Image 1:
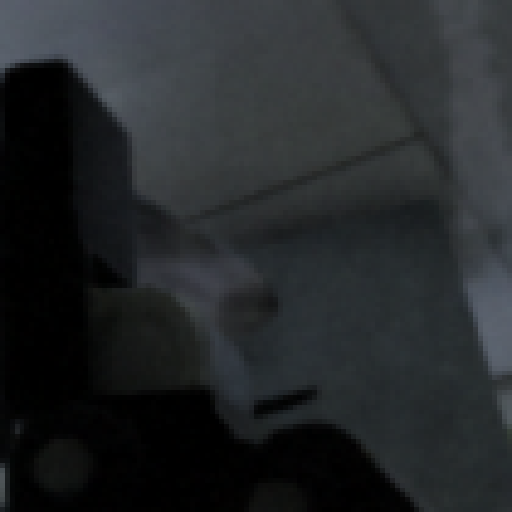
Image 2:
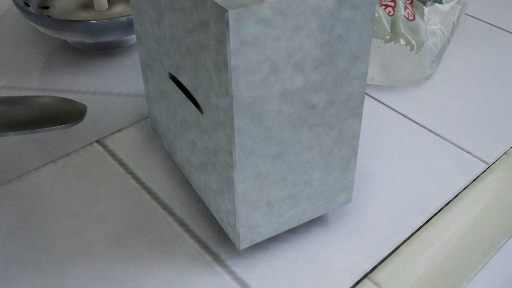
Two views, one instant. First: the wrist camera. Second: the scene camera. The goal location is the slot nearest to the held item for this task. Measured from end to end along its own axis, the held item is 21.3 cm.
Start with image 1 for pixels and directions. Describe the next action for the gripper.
Tilt the held item's back end 8° to the right and 13° away from the viewer, pivoting on its leading end. Shift the held item 4.4 mm to the left and 1.6 mm away from the viewer. Then slide it straight in.

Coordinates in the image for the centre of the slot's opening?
[252, 411]

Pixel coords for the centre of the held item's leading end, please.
[240, 335]

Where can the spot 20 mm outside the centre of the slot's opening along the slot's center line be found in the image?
[227, 363]

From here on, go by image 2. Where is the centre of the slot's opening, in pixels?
[184, 90]

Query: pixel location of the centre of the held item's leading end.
[86, 107]

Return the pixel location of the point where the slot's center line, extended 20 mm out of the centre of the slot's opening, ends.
[120, 108]

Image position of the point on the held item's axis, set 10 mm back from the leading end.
[49, 110]

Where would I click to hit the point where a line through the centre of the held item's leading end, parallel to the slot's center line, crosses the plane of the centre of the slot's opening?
[178, 82]

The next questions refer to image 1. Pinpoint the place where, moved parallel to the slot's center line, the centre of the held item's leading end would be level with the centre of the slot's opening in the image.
[276, 407]
